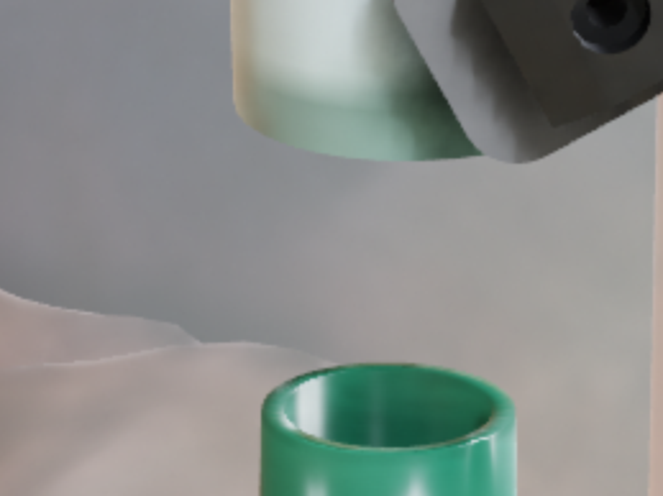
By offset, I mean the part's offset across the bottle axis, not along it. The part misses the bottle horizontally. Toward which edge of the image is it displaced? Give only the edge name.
right
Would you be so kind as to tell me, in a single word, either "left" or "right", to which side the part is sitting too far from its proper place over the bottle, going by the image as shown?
right
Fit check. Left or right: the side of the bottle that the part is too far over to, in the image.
Right
